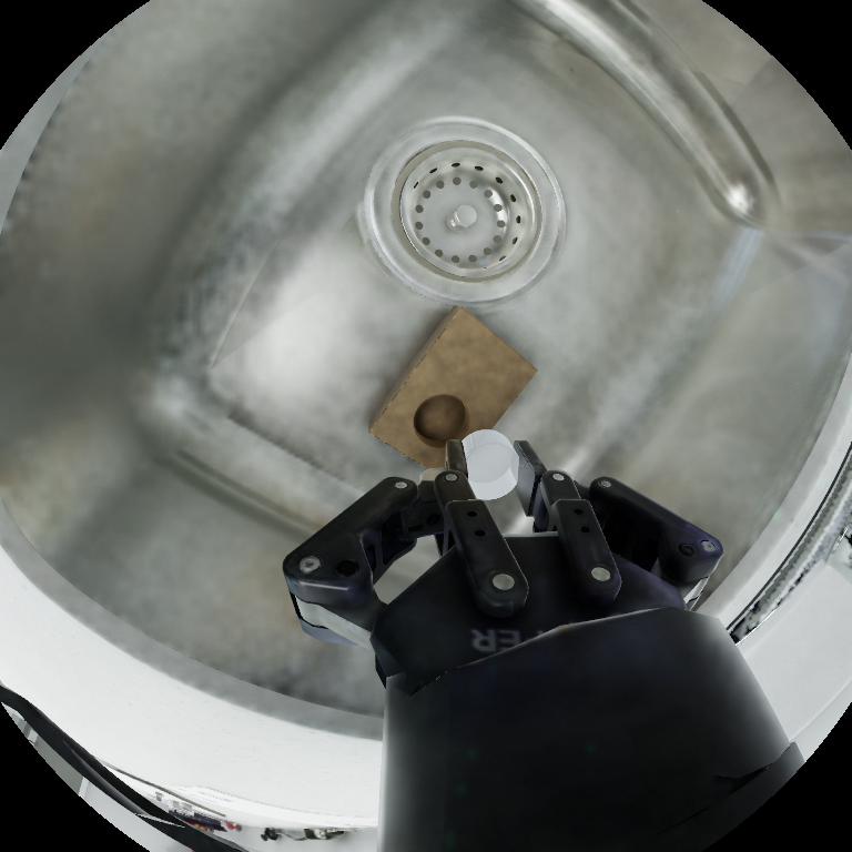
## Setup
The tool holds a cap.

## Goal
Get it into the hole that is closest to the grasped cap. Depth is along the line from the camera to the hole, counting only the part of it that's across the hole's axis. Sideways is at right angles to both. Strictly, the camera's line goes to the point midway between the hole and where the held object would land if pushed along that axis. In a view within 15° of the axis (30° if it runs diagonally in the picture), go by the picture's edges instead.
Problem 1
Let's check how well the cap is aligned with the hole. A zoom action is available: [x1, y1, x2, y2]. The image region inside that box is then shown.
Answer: [340, 290, 560, 510]
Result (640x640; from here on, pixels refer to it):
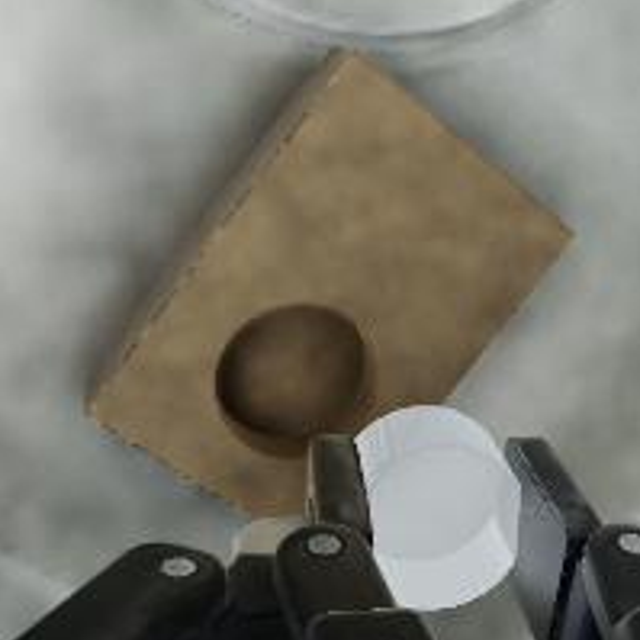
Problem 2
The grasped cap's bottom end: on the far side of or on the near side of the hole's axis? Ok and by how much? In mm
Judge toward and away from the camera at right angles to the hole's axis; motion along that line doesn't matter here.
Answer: 19 mm to the far side
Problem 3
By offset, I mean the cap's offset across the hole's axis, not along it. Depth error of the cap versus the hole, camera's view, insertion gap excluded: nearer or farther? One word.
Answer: farther
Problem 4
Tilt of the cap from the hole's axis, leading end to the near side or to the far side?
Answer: far side
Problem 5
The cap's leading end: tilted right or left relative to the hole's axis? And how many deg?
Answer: 5 degrees right
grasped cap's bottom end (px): [420, 486]
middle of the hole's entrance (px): [297, 383]
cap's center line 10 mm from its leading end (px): [430, 510]
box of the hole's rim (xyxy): [214, 303, 377, 459]
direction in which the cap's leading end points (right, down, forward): [0.00, -0.32, 0.95]
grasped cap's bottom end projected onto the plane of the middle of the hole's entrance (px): [389, 435]
